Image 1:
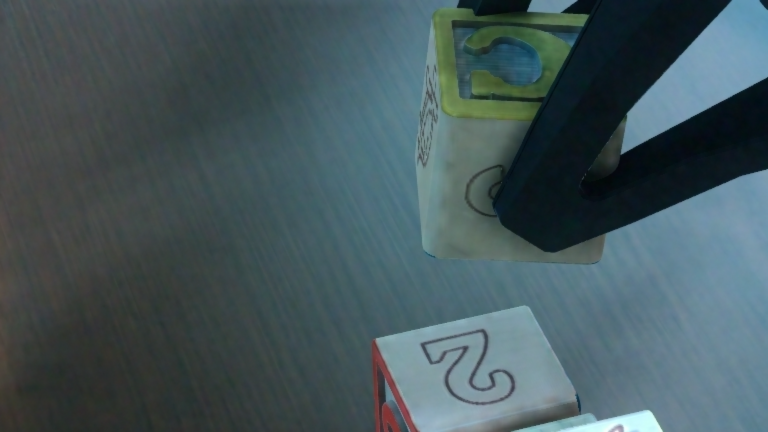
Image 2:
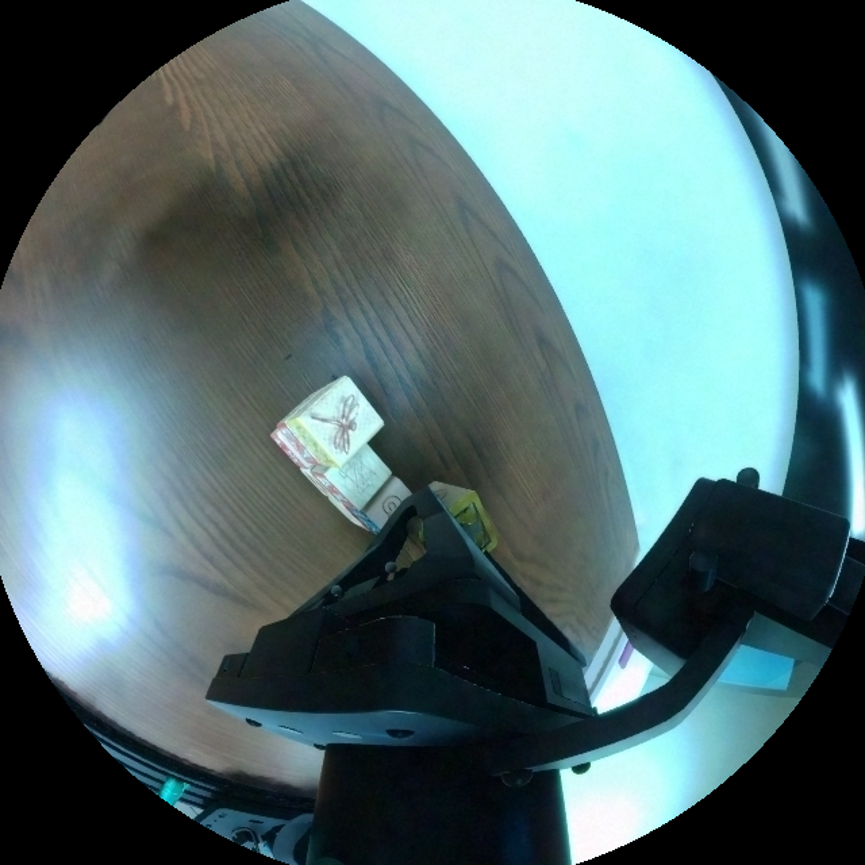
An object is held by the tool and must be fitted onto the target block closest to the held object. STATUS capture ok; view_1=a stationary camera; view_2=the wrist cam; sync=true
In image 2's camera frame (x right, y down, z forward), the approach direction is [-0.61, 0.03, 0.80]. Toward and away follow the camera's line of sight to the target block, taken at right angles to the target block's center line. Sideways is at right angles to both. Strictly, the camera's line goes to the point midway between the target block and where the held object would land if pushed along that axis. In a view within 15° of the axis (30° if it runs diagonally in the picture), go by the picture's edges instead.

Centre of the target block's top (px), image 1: (474, 366)
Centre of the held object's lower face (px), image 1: (506, 206)
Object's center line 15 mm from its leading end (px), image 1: (517, 135)
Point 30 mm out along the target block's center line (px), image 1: (471, 233)
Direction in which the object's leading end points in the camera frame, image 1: [-0.09, 0.78, 0.62]
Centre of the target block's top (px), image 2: (396, 511)
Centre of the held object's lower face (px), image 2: (425, 521)
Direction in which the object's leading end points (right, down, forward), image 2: [-0.50, 0.00, 0.87]
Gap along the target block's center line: 40 mm
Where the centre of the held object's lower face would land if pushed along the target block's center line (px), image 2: (384, 507)
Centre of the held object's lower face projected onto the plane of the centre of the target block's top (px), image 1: (509, 388)
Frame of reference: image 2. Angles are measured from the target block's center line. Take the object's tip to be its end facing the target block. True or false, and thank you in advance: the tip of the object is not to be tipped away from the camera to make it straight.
True
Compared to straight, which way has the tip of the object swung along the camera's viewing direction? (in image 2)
Away from the camera
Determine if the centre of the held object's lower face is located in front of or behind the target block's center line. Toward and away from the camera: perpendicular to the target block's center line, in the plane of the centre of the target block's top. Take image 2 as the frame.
In front
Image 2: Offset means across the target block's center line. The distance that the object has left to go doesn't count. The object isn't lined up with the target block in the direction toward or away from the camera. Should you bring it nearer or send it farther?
Farther
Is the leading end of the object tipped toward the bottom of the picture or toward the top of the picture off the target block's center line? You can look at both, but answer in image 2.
Up
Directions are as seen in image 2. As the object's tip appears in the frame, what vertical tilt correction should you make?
Tip tilted down
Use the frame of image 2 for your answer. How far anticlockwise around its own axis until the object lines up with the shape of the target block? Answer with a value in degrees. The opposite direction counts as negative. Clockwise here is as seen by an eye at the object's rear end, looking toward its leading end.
14.3
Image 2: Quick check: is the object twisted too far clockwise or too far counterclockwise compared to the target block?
clockwise
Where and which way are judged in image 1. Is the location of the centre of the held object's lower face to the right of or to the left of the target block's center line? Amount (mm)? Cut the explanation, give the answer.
6 mm right
